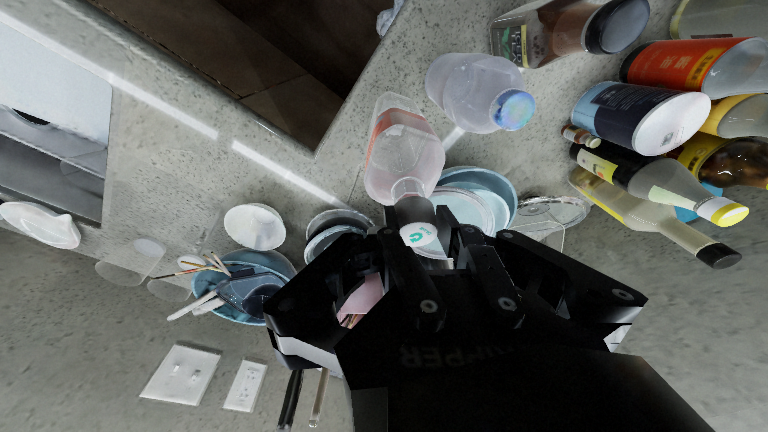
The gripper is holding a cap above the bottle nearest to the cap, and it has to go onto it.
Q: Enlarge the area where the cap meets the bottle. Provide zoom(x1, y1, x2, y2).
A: zoom(370, 150, 470, 250)
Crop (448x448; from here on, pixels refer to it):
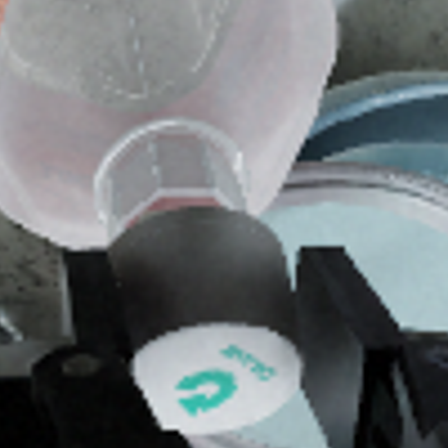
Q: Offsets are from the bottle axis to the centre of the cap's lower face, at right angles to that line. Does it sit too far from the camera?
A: No.
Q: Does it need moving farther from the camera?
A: Yes.
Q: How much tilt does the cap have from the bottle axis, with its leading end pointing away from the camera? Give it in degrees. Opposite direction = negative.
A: -13
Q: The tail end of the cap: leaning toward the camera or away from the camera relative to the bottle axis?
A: Away
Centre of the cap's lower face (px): (189, 273)
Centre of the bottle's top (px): (181, 248)
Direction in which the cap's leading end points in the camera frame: [-0.04, -0.75, 0.66]
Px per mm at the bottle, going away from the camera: 4.3
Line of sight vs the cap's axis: 48 degrees
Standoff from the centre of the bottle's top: 20.1 mm
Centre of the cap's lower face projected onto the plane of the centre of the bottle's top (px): (176, 212)
